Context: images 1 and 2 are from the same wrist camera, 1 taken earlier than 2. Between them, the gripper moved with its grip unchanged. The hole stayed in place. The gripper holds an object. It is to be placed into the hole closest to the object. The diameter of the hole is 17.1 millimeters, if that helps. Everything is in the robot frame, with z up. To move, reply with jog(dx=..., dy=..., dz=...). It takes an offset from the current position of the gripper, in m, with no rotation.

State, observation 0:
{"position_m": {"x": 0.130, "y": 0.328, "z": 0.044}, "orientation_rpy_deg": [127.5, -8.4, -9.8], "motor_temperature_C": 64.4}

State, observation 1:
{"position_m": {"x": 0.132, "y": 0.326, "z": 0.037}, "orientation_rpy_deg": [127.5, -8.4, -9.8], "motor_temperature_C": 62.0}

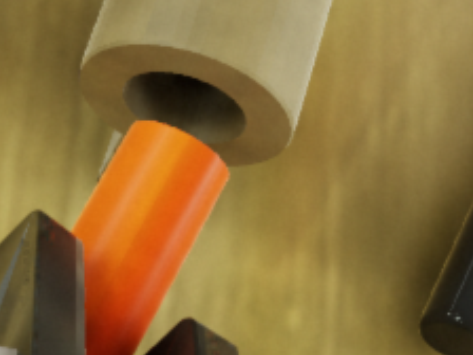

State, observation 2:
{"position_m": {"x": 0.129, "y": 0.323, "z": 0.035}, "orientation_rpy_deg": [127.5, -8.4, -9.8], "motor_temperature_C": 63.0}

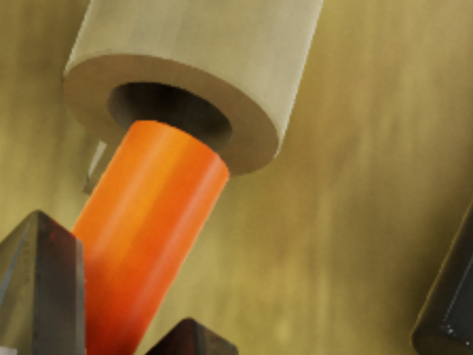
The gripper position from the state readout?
{"x": 0.129, "y": 0.323, "z": 0.035}

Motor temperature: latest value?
63.0 C

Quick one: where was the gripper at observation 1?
{"x": 0.132, "y": 0.326, "z": 0.037}

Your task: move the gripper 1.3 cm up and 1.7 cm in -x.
jog(dx=-0.017, dy=0.000, dz=0.013)
